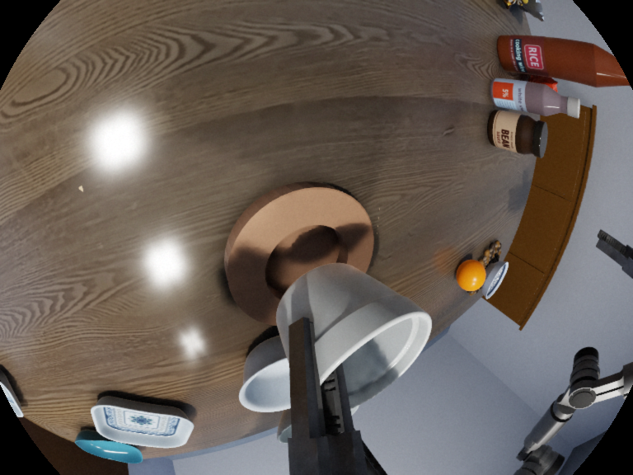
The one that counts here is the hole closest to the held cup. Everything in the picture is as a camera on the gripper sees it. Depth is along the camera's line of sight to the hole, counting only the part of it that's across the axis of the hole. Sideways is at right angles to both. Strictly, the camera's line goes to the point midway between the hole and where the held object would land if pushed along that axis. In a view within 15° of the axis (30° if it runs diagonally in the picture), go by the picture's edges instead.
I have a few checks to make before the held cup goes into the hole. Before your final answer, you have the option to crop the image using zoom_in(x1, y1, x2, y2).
zoom_in(210, 200, 440, 430)
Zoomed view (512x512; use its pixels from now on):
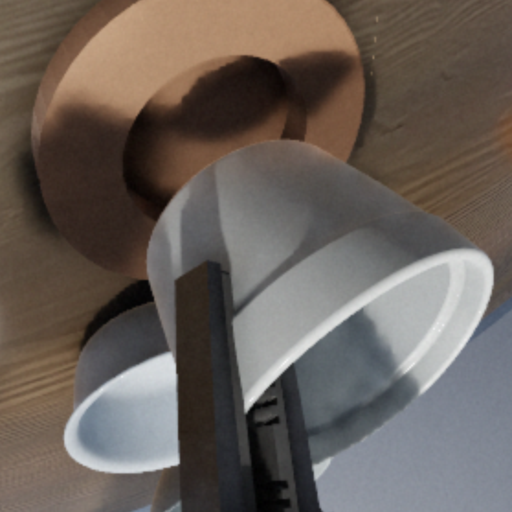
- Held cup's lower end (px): [248, 231]
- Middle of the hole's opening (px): [220, 149]
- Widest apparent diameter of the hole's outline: 202 px
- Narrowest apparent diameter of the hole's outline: 152 px
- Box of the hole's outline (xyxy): [122, 55, 306, 229]
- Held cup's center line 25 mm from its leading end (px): [288, 282]
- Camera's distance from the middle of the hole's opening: 20.4 cm
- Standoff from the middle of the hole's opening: 4.13 cm
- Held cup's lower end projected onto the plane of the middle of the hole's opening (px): [198, 163]

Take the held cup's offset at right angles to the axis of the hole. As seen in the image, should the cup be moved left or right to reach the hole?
Right

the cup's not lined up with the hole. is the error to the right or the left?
to the left

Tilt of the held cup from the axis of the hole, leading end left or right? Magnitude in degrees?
1 degree left
